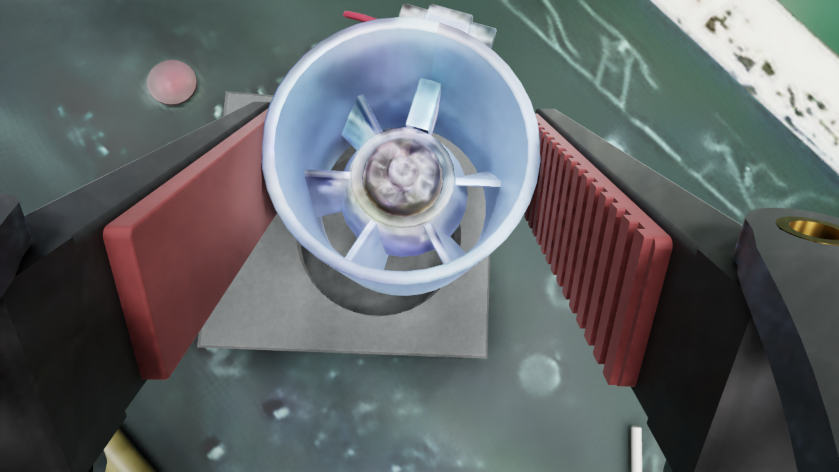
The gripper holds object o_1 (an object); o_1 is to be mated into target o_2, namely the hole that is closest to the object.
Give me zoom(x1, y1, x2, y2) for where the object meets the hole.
zoom(240, 20, 600, 380)
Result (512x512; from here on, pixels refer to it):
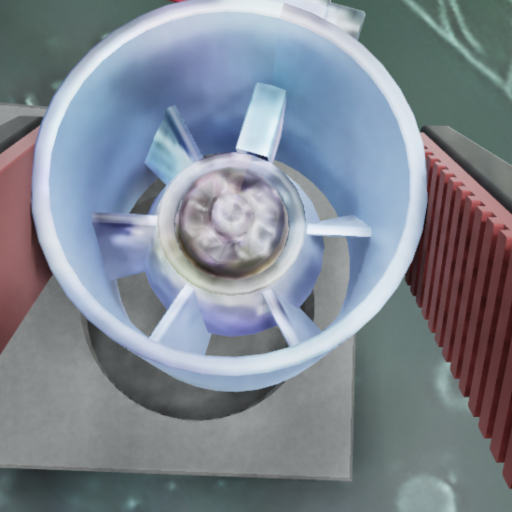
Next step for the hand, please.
Swing the object's tail end 5° right, pivoting on its lower end. Shift the object 6.4 mm left and 3.9 mm down in the image. Then push it straight in.
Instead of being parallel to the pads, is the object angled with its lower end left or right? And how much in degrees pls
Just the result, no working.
0°
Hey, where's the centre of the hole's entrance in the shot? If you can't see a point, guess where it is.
(199, 301)
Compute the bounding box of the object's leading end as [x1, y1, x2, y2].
[105, 143, 360, 391]
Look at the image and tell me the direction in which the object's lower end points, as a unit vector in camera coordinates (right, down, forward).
[-0.02, 0.17, 0.99]
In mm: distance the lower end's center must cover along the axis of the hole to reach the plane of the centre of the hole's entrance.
Can't tell exactly from nearly end-on: probably 21 to 41 mm. A side view would settle it.
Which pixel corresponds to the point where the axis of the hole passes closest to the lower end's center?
(204, 280)
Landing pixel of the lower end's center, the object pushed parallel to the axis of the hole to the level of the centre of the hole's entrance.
(224, 287)
